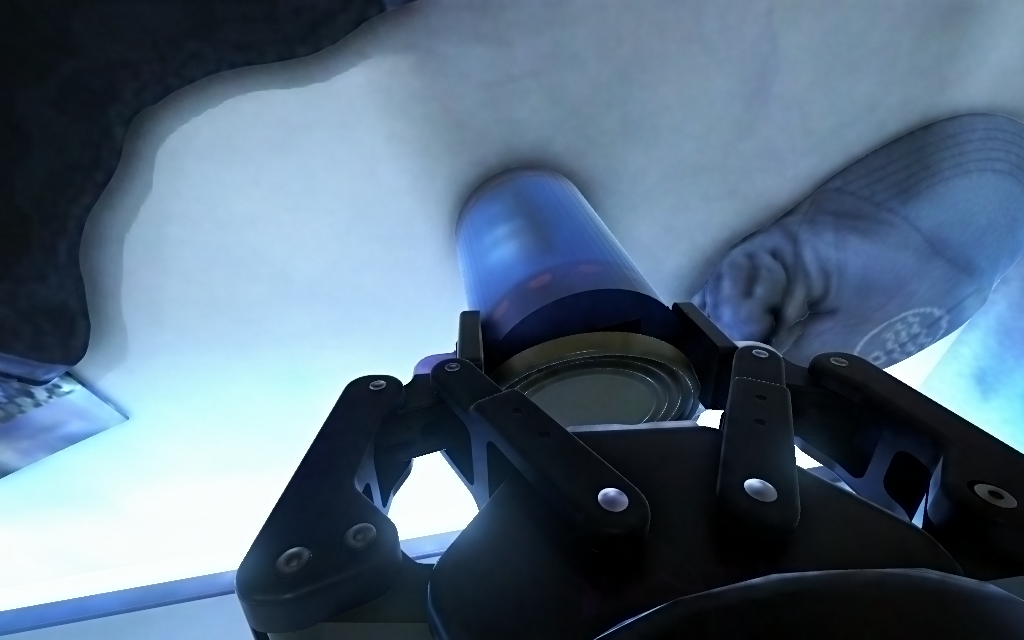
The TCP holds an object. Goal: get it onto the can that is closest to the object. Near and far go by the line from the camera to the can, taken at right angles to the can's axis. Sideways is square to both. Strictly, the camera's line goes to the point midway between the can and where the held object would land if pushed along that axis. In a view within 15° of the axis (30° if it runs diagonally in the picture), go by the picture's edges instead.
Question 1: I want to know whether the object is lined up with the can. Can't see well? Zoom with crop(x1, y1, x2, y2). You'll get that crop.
crop(440, 230, 790, 580)
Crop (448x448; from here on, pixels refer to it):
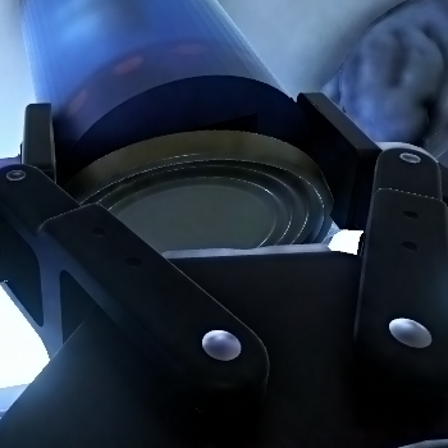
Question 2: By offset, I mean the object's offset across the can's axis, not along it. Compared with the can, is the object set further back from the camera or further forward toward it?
Further back
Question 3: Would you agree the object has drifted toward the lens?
No
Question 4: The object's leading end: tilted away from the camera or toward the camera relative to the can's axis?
toward
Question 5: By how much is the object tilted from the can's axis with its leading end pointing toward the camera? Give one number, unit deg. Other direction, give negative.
6
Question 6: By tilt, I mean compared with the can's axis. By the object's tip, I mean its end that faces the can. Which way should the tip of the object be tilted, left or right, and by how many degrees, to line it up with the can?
Left, 9 degrees
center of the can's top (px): [186, 186]
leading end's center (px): [184, 221]
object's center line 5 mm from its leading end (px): [187, 237]
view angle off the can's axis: 49 deg
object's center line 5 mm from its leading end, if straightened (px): [190, 235]
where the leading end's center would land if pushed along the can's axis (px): [175, 200]
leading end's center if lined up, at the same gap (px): [195, 207]
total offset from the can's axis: 5.4 mm
